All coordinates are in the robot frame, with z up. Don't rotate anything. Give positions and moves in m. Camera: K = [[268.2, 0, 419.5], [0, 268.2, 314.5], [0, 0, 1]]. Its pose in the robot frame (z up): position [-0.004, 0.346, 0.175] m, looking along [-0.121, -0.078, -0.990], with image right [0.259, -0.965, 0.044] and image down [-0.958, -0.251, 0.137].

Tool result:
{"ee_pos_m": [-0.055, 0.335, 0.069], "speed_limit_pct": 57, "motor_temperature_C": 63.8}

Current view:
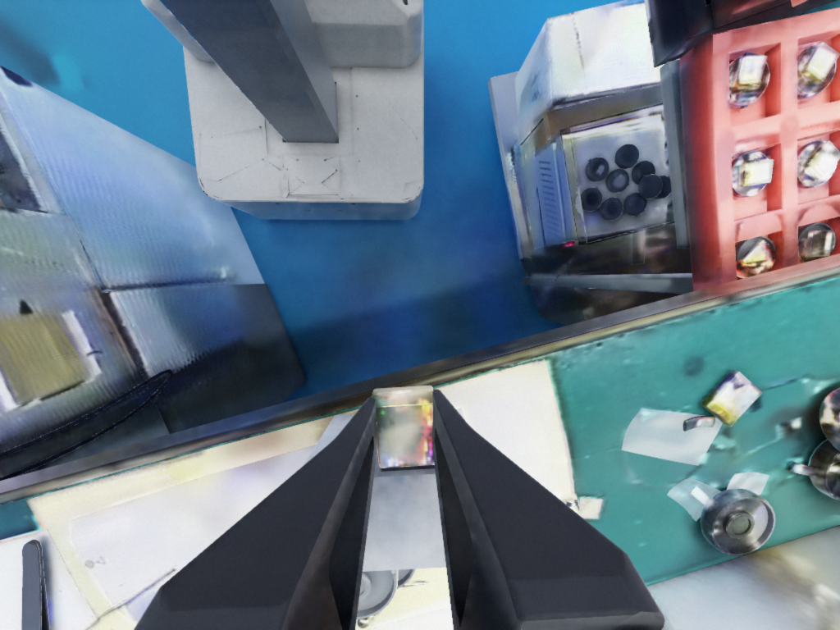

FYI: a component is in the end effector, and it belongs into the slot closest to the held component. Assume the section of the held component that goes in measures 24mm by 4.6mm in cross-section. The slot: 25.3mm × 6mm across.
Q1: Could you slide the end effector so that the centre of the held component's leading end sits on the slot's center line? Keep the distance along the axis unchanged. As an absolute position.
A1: [-0.055, 0.335, 0.067]
